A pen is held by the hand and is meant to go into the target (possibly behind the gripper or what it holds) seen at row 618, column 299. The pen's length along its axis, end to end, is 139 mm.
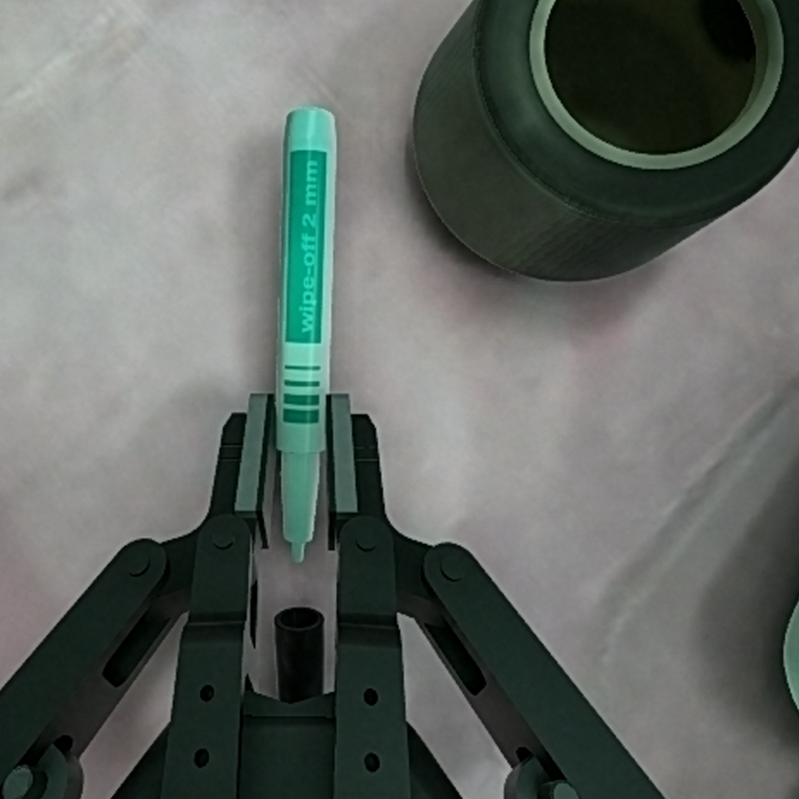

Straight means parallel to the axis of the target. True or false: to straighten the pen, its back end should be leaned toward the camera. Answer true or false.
false
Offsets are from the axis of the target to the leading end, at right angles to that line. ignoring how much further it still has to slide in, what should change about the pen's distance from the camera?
make it farther
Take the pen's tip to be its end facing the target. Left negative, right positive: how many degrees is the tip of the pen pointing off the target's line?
-3°
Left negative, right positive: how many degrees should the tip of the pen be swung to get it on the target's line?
3°
